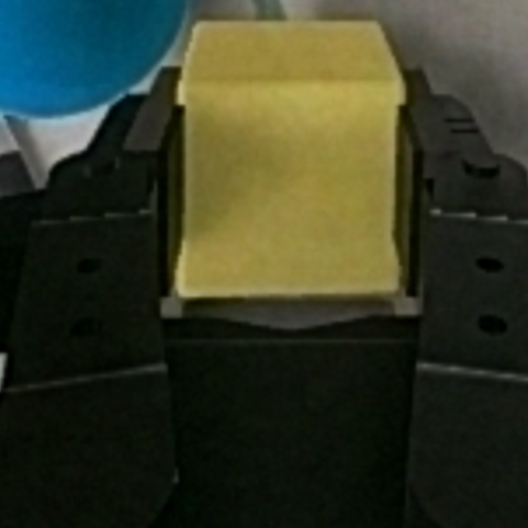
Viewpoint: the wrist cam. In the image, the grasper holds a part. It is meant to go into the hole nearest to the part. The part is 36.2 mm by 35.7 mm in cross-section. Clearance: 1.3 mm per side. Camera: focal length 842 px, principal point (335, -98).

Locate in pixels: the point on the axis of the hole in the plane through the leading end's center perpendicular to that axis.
(289, 296)
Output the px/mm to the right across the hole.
6.1
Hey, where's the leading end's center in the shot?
(286, 239)
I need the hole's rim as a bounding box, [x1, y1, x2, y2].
[147, 298, 421, 464]
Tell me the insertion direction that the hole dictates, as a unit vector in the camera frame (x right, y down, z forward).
[-0.03, 0.99, 0.14]
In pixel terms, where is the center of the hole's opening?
(287, 369)
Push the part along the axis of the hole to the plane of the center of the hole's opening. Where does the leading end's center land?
(285, 305)
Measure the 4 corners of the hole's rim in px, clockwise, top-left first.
(184, 298), (392, 298), (421, 461), (147, 464)
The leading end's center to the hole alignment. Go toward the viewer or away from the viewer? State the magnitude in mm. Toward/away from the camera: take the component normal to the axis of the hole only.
17 mm toward
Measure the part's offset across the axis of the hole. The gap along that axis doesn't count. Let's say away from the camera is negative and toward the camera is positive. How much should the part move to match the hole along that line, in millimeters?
+17 mm
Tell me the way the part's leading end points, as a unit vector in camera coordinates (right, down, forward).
[-0.02, 0.99, 0.14]
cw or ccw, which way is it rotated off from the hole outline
ccw
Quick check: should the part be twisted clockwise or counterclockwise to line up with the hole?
clockwise
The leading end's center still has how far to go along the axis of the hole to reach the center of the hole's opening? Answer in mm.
13 mm
